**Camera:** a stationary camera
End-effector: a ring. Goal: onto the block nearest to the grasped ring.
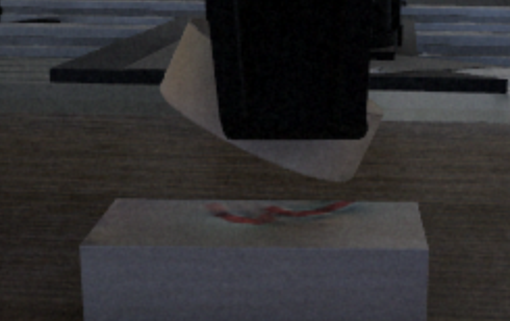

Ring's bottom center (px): (257, 133)
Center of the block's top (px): (261, 221)
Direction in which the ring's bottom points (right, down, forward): [-0.44, 0.88, 0.18]
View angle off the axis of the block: 73 degrees
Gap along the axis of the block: 13.2 mm
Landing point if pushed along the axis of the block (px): (257, 198)
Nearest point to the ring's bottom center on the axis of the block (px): (260, 151)
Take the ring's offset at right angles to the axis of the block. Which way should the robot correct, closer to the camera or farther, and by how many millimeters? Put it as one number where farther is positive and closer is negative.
-15.7 mm
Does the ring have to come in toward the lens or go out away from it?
in
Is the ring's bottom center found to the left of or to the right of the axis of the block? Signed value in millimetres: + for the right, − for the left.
-0.6
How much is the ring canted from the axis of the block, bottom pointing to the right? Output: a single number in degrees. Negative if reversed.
-25
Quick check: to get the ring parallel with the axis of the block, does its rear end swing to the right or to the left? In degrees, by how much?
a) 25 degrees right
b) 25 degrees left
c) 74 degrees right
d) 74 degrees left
b
